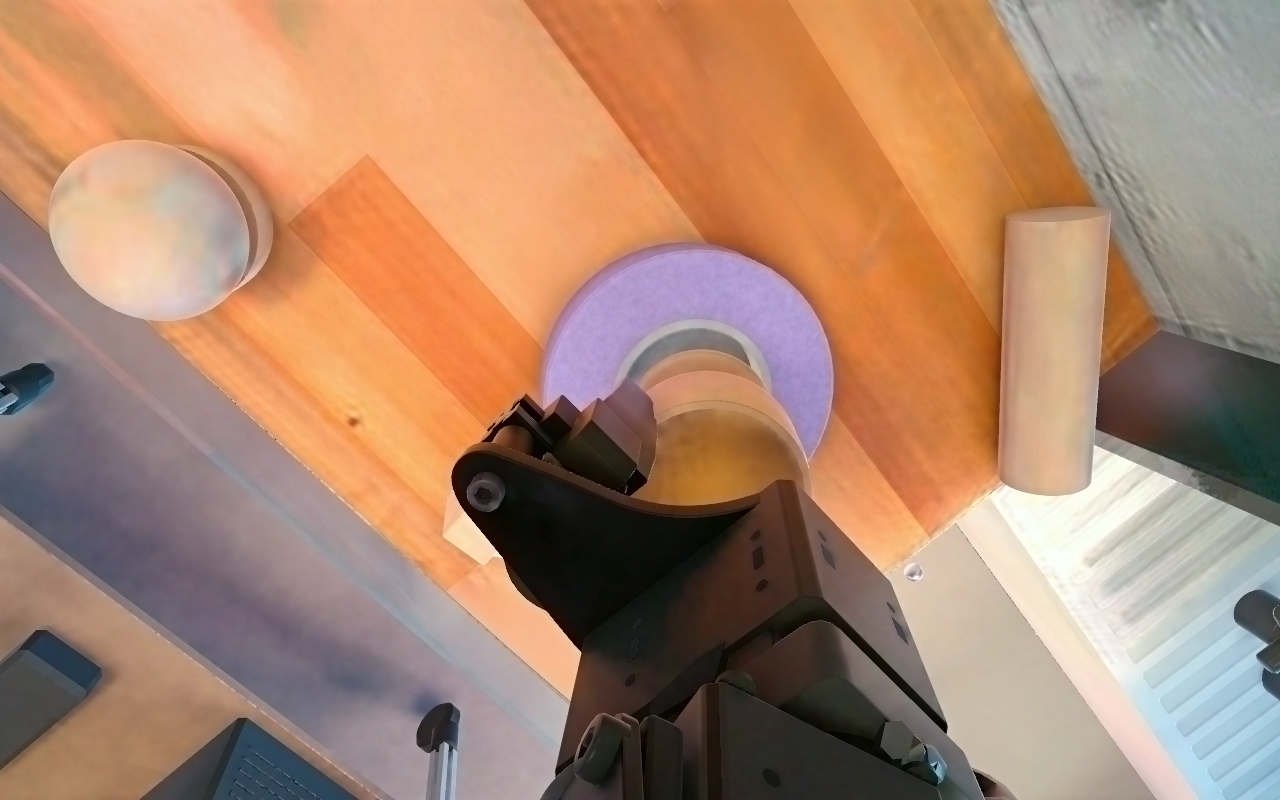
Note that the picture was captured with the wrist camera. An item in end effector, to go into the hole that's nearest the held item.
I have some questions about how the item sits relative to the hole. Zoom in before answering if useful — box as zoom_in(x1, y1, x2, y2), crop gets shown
zoom_in(540, 280, 880, 620)
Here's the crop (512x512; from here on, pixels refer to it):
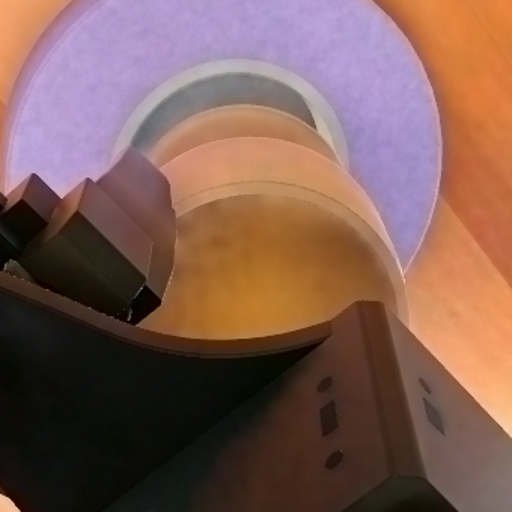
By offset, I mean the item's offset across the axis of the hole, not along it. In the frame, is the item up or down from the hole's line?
It's down from the line in the frame.
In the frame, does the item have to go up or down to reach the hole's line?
It has to go up in the frame.
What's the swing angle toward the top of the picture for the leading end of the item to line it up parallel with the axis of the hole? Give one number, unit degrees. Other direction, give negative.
1
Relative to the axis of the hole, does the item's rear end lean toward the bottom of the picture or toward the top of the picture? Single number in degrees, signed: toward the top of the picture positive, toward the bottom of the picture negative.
1
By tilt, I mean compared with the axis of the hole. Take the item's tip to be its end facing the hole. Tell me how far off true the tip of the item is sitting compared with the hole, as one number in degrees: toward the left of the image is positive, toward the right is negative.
-12°
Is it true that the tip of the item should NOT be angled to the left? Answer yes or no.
no
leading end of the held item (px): (241, 211)
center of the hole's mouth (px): (230, 180)
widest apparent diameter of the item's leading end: 221 px
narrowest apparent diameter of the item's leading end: 208 px
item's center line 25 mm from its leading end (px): (247, 256)
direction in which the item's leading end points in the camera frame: [0.03, -0.29, 0.96]
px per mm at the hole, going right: 4.9
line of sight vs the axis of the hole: 23°
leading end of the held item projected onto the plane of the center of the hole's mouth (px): (228, 193)
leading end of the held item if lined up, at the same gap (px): (243, 197)
